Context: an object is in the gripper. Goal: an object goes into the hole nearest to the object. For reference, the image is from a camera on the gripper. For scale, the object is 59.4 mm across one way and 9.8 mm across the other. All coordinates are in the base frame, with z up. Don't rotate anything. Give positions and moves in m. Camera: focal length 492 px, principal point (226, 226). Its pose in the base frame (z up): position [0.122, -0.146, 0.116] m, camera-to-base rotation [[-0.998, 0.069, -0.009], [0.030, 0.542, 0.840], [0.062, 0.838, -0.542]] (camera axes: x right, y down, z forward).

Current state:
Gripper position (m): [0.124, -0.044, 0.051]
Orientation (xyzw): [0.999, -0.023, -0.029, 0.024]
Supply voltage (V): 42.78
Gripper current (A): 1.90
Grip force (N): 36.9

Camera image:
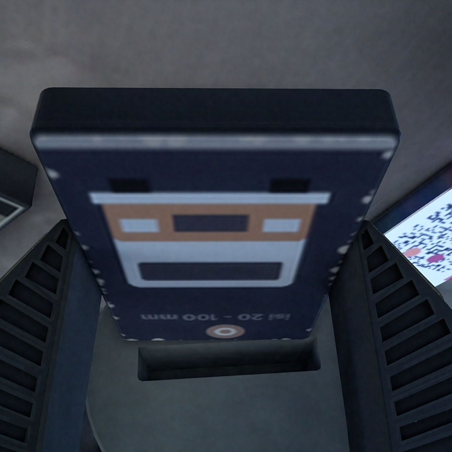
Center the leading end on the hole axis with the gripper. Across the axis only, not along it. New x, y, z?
[0.120, -0.044, 0.058]
